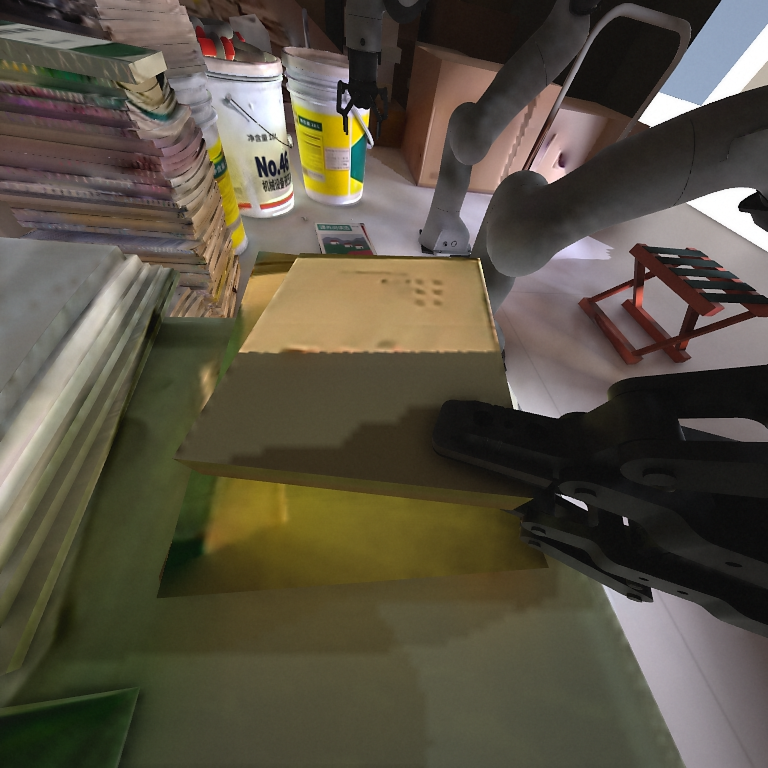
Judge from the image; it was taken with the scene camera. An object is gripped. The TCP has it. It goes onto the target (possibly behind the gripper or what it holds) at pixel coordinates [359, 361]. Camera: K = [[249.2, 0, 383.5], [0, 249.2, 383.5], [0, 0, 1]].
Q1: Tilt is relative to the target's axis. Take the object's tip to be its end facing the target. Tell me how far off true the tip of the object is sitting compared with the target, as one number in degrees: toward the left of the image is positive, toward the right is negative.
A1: -9°
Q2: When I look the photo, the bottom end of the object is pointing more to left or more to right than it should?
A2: right
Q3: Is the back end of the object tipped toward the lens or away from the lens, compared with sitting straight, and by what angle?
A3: Away from the lens, 4°
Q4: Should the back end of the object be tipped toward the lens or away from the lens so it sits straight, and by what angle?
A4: Toward the lens, 4°
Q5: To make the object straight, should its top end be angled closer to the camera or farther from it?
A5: It should be angled closer to the camera.
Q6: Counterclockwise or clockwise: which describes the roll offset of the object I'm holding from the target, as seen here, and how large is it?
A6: Clockwise, 11°.
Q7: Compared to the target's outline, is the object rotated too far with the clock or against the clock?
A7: with
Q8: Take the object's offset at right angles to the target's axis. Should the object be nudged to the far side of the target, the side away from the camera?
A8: Yes
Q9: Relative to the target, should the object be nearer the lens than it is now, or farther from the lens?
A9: Farther
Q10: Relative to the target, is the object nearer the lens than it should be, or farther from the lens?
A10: Nearer
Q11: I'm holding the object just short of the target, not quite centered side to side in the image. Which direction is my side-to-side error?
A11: Rightward.
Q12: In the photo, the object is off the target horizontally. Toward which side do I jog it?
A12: The left side
